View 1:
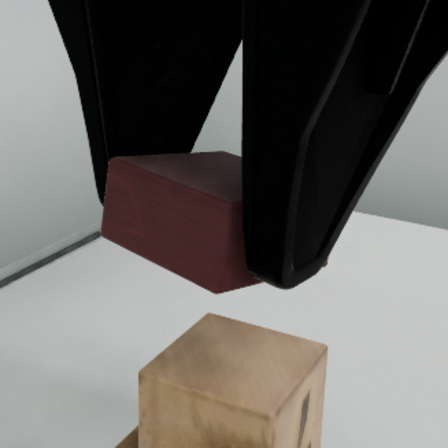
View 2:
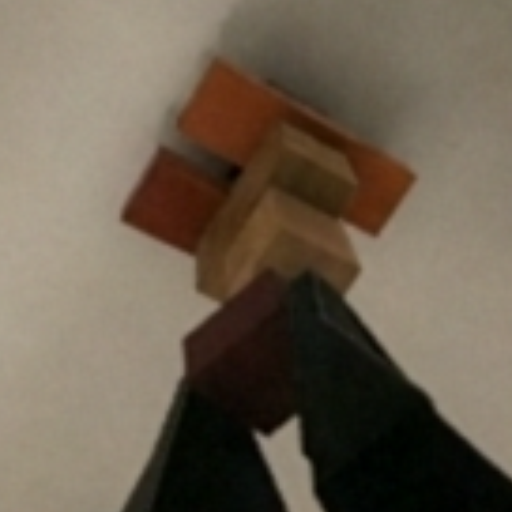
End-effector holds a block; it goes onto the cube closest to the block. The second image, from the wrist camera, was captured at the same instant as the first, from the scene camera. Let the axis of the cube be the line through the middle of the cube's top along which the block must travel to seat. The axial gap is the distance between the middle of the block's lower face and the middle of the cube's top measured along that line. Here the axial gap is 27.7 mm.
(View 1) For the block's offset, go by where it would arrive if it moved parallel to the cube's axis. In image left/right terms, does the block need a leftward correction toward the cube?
No
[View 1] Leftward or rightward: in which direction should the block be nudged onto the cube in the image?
Rightward
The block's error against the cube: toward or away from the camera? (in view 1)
Toward
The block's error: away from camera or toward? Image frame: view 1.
Toward the camera.
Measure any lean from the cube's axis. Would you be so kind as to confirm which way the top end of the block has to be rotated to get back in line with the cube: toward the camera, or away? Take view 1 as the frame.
Toward
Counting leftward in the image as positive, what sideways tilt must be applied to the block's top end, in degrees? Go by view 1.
7°
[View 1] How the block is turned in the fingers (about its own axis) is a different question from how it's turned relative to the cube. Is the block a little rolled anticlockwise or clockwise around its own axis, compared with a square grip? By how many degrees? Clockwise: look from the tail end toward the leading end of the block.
2 degrees clockwise
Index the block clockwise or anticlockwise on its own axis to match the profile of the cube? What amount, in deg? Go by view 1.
16 degrees anticlockwise
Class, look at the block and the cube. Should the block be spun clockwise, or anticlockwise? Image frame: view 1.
anticlockwise
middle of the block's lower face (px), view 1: (213, 252)
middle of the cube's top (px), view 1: (236, 355)
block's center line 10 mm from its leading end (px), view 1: (222, 198)
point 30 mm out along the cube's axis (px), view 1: (240, 216)
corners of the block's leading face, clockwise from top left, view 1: (97, 236), (212, 219), (328, 268), (216, 297)
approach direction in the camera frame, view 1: [-0.02, 0.96, 0.29]
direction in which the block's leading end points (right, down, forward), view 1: [-0.15, 0.96, 0.22]
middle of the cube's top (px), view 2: (296, 288)
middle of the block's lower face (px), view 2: (263, 331)
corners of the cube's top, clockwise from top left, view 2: (279, 226), (364, 269), (311, 347), (226, 308)
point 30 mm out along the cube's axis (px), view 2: (312, 354)
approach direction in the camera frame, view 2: [-0.12, -0.27, 0.96]
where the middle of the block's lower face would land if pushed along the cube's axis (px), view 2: (254, 273)
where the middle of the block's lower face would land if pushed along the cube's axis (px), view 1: (211, 389)
